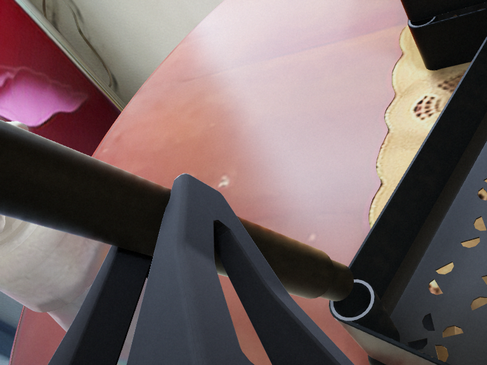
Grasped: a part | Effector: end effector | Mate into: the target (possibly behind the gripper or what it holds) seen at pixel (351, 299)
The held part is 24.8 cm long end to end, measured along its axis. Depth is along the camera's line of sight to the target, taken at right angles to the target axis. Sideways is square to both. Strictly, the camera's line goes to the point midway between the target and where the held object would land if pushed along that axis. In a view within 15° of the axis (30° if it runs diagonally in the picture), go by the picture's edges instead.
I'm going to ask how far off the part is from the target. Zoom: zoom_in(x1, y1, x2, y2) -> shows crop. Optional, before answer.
zoom_in(250, 180, 430, 360)
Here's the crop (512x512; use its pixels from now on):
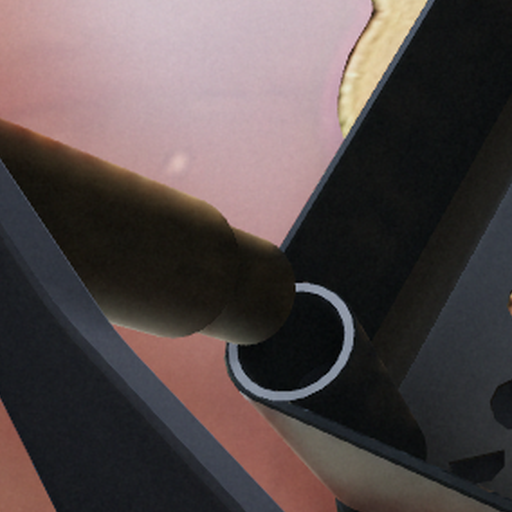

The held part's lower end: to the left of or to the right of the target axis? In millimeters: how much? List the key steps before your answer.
Leading end at (249, 291), target at (290, 340)
Gap along the axis ≈ 13.4 mm
Pushed straight in, it lands at (286, 342)
Its miss has a component of 4.0 px left
Scale that way ≈ 7.64 px/mm
Offset = 4.0 / 7.64 = 0.5 mm
Answer: 0.5 mm left

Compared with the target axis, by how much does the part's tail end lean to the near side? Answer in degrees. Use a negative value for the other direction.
+12

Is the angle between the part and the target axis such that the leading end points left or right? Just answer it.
right

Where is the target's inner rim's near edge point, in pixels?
(317, 378)

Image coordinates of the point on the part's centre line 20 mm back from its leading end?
(164, 262)

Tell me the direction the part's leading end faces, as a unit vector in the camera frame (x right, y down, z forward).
[0.61, 0.30, 0.73]

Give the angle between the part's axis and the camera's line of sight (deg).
30

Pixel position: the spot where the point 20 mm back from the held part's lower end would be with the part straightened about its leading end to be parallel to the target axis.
(186, 205)
